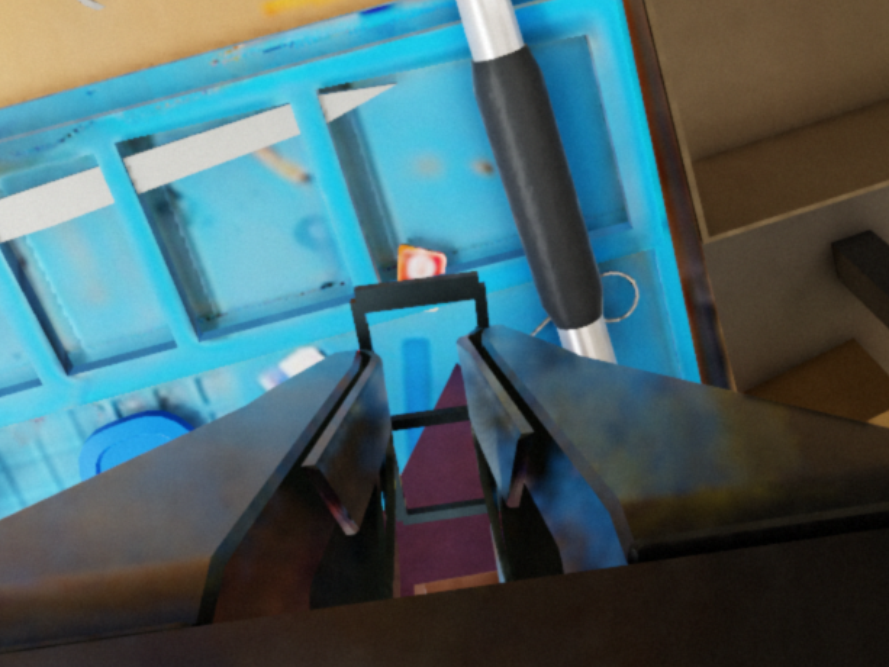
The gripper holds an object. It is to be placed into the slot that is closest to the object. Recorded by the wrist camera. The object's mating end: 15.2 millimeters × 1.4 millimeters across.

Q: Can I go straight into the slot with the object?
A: No. Move the object 2.7 mm to the right and 3.7 mm further from the camera. Then guide it straight in.
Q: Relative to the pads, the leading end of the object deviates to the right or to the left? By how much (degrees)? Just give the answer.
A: right, 1°
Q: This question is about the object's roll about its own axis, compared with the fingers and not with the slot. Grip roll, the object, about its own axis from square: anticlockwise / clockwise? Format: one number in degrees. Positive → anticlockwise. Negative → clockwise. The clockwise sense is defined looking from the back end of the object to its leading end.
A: -1
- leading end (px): (452, 515)
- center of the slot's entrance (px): (483, 580)
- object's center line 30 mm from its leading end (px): (421, 302)
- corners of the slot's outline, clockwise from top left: (424, 584), (541, 564), (543, 575), (424, 596)
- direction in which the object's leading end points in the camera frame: [0.10, 0.93, 0.37]
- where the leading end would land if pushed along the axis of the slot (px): (467, 601)
